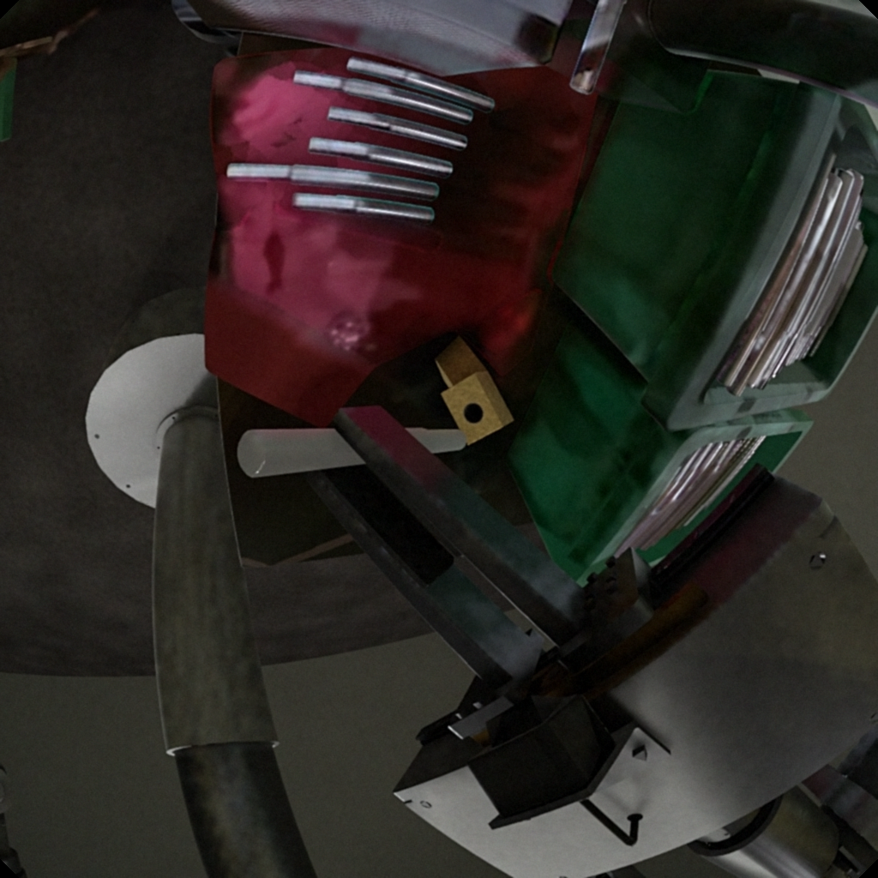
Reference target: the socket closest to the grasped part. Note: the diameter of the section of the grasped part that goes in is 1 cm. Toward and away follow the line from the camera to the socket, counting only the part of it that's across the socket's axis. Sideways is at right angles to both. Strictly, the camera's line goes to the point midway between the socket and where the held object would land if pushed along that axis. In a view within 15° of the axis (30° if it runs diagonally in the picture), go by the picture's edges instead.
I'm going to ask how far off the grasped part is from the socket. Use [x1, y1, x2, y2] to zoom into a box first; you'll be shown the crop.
[410, 380, 510, 480]
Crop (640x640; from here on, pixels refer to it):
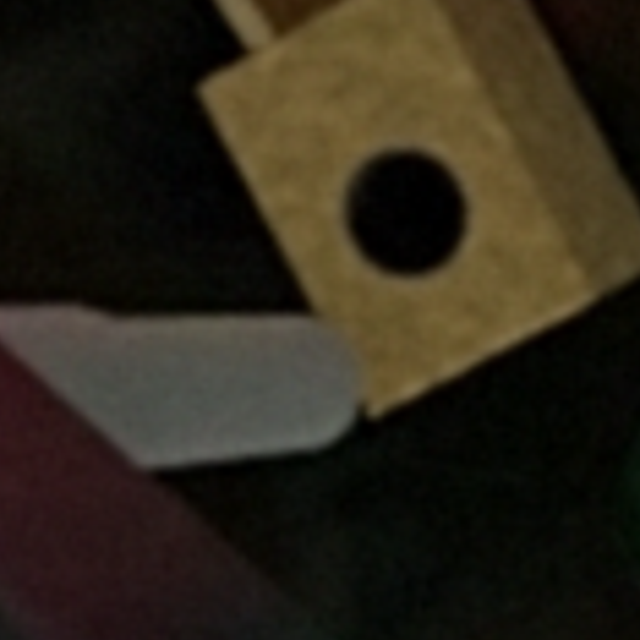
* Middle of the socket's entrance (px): (405, 213)
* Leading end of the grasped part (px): (307, 382)
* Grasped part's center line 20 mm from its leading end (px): (192, 390)
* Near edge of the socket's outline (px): (458, 189)
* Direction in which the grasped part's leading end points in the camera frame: [0.44, -0.03, 0.90]
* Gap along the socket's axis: 25.9 mm
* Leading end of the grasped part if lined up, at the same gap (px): (286, 257)
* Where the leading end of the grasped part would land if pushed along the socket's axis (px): (423, 325)
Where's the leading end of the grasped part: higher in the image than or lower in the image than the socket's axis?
Lower
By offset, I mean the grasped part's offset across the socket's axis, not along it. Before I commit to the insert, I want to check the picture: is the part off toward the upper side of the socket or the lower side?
It's off toward the lower side in the picture.
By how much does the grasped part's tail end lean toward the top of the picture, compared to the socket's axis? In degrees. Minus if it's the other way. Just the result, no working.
+9
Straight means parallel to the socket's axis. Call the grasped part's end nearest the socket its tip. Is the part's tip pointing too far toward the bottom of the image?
Yes
